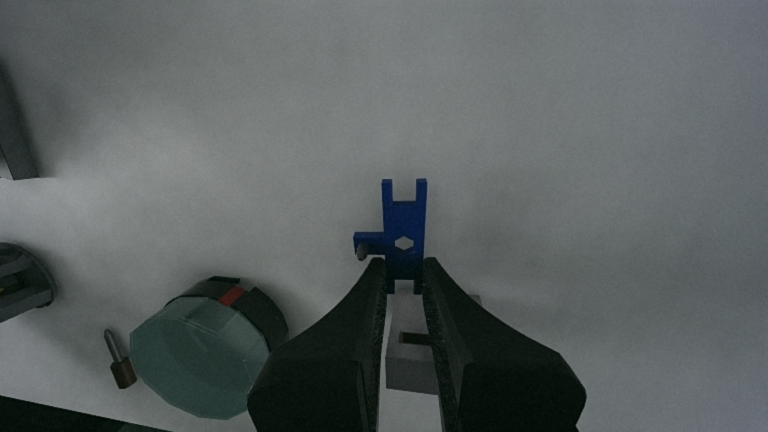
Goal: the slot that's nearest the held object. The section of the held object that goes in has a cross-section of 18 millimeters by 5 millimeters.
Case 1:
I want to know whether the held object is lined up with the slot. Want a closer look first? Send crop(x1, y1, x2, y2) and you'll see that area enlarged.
crop(240, 130, 510, 400)
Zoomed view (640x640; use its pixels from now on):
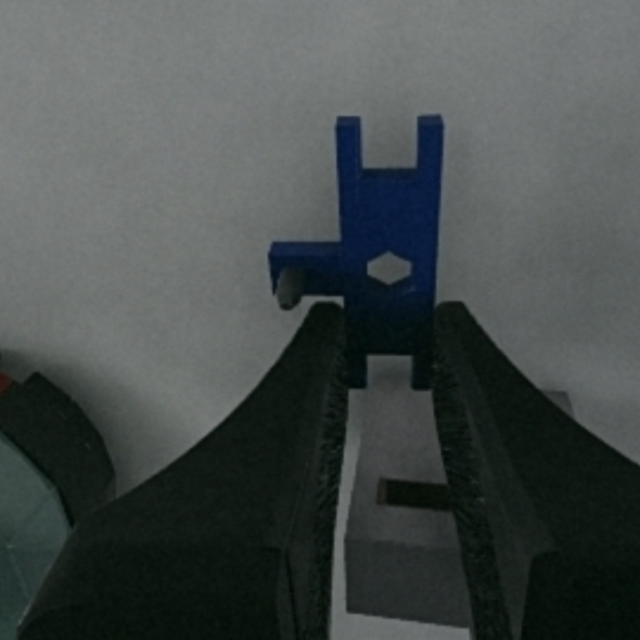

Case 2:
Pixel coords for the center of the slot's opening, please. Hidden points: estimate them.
(430, 496)

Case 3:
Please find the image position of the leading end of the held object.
(388, 382)

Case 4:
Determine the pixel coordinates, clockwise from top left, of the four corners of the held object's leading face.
(348, 372), (428, 374), (430, 391), (347, 390)

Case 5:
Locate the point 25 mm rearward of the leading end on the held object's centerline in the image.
(388, 292)

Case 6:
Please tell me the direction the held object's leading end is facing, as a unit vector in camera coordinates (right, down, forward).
[0.04, 0.87, 0.50]

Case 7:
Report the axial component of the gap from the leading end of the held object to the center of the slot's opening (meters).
0.0197

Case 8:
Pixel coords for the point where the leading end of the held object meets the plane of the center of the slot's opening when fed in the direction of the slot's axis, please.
(388, 453)

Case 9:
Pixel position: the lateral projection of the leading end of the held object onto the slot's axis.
(433, 419)

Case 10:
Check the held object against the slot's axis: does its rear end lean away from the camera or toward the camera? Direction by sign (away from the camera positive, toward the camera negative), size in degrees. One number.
-11

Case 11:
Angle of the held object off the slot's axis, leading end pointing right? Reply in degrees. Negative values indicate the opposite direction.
0

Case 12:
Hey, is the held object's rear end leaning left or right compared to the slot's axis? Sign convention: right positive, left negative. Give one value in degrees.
0

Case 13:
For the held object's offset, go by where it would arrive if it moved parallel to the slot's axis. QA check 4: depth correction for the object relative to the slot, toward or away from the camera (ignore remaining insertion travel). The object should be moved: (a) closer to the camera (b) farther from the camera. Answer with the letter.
a

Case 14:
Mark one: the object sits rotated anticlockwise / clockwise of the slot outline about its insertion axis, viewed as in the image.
anticlockwise

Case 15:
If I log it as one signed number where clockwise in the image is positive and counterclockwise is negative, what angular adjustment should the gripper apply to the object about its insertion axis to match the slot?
5°
